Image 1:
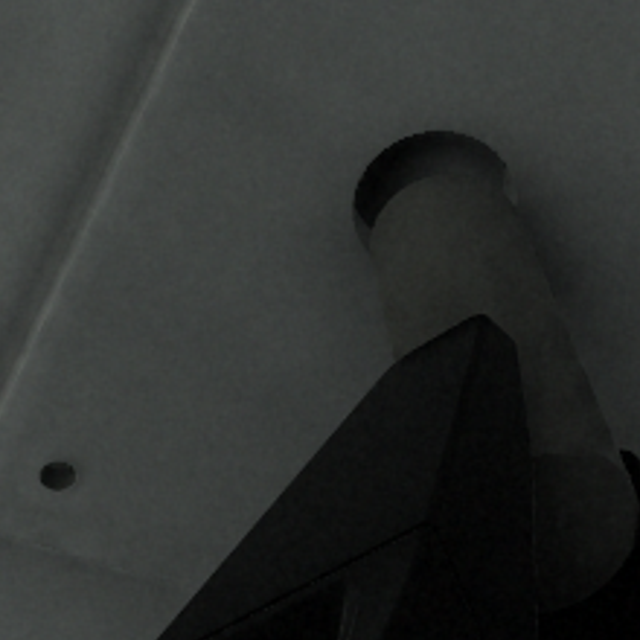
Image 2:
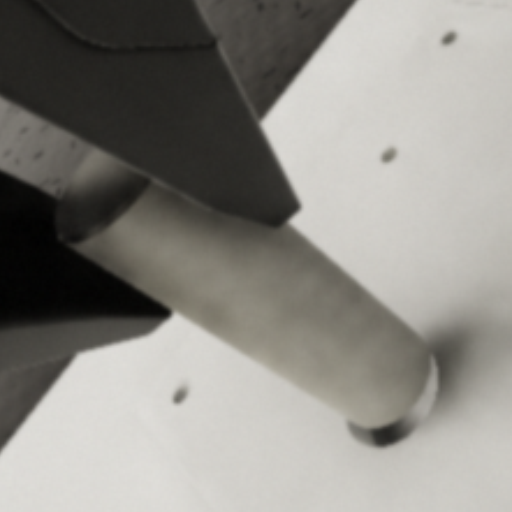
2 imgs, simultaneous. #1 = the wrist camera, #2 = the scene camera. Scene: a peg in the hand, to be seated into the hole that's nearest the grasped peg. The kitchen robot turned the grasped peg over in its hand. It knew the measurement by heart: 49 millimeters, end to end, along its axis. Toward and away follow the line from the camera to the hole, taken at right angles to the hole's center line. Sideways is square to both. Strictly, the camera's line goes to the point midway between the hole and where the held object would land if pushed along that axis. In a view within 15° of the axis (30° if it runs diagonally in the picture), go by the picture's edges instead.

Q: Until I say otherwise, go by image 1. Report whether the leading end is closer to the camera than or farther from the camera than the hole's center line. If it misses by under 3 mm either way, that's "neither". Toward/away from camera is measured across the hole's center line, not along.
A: neither

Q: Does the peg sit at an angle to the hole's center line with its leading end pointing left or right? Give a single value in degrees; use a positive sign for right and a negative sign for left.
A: -1.1
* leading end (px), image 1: [446, 241]
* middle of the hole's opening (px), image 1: [435, 206]
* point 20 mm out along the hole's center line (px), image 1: [461, 301]
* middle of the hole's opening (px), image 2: [389, 392]
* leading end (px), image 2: [387, 378]
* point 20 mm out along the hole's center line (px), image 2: [305, 334]
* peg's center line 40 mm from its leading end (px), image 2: [179, 226]
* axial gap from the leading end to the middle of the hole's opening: 4 mm
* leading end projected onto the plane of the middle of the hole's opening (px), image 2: [401, 388]
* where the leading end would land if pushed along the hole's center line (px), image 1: [441, 224]

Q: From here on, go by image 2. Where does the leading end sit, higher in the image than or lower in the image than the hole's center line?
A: higher

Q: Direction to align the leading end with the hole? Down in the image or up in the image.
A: down

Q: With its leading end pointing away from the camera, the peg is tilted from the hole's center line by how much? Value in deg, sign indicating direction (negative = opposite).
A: -0.6
